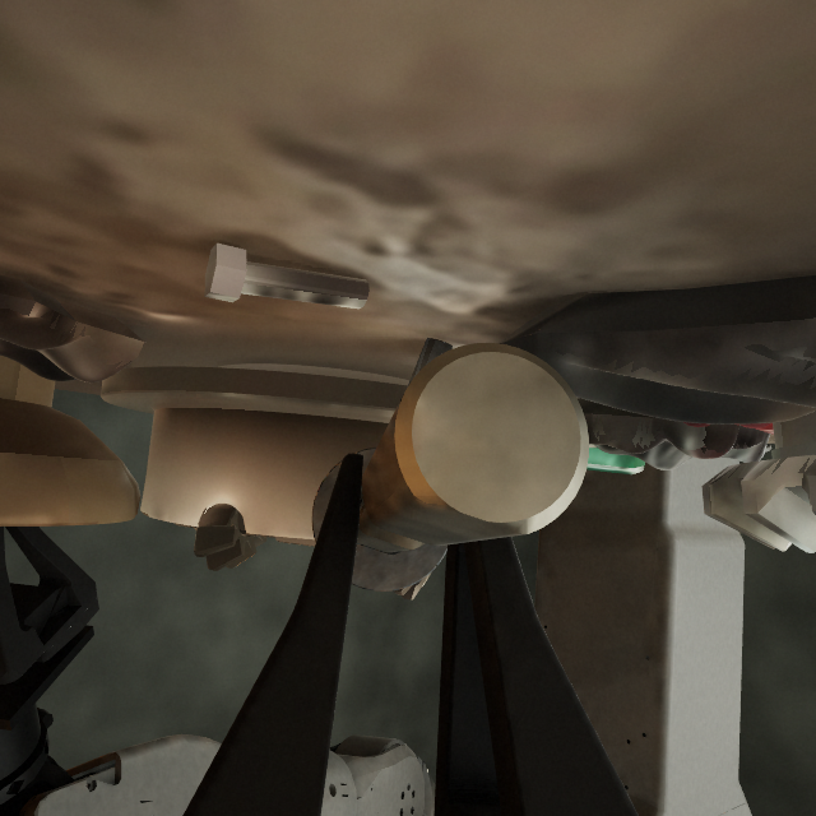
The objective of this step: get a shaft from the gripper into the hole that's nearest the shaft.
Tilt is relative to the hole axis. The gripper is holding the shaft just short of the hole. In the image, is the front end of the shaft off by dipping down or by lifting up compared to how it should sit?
down
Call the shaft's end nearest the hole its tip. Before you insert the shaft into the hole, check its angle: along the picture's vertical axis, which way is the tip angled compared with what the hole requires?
Down
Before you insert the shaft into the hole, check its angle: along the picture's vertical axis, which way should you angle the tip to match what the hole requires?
Up
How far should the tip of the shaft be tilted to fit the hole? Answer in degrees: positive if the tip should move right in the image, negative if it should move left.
+10°
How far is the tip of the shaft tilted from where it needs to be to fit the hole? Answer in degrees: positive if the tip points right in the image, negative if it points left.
-10°
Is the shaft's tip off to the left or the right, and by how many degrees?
The left, 10°
